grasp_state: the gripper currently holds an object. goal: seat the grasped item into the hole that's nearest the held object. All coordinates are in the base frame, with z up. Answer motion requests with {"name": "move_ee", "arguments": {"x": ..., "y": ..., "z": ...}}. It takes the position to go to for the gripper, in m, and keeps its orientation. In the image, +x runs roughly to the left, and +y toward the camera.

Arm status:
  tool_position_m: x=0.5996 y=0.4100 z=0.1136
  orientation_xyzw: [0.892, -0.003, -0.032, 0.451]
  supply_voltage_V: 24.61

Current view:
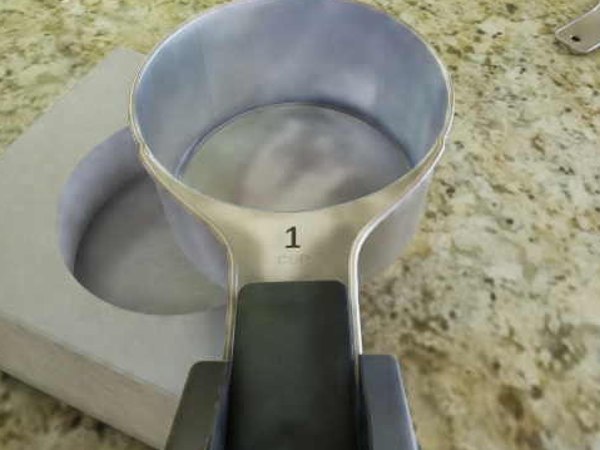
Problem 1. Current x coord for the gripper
0.5996 m
